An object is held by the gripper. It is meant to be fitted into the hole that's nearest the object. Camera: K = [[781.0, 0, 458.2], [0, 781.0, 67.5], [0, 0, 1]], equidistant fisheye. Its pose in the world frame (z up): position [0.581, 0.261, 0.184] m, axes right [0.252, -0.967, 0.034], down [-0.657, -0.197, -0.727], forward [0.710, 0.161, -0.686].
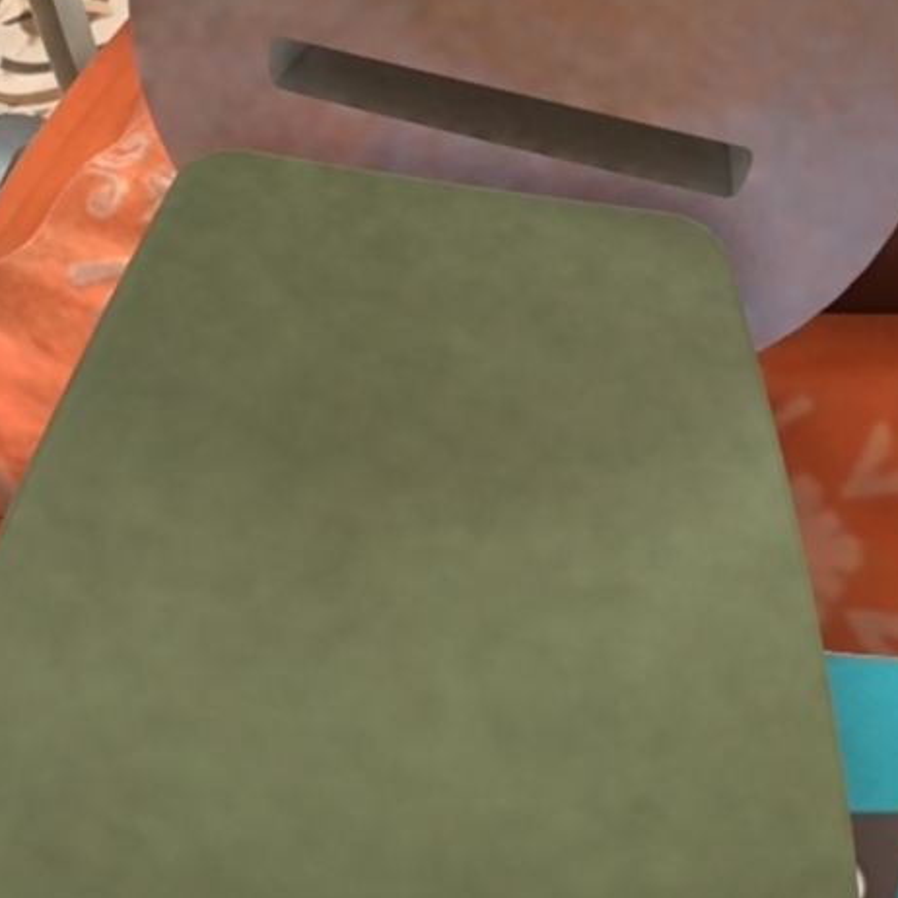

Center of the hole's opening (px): (502, 118)
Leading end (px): (455, 202)
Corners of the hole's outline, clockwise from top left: (269, 33), (757, 149), (736, 200), (268, 86)
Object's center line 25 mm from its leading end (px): (441, 344)
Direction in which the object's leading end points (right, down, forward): [0.06, -0.49, 0.87]
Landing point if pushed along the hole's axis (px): (478, 143)
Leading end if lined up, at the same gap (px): (481, 176)

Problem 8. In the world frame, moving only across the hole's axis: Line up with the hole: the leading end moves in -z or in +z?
+z

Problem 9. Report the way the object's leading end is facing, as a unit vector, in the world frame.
[0.96, 0.18, -0.23]

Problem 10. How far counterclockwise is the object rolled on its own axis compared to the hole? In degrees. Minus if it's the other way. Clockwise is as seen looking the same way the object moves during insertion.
-1

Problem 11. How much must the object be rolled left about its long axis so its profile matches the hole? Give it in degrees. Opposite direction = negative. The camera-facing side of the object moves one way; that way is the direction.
1

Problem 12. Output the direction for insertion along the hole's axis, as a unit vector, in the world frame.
[0.97, 0.00, -0.23]

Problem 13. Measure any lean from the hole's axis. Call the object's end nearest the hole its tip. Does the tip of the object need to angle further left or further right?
Further right

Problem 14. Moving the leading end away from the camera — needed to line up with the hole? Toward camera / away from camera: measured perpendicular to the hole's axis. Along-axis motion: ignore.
No

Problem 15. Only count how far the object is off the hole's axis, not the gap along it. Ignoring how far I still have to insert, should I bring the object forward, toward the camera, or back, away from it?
I should bring it forward.

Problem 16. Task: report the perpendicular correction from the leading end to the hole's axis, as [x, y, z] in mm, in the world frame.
[1.2, -2.9, 5.1]
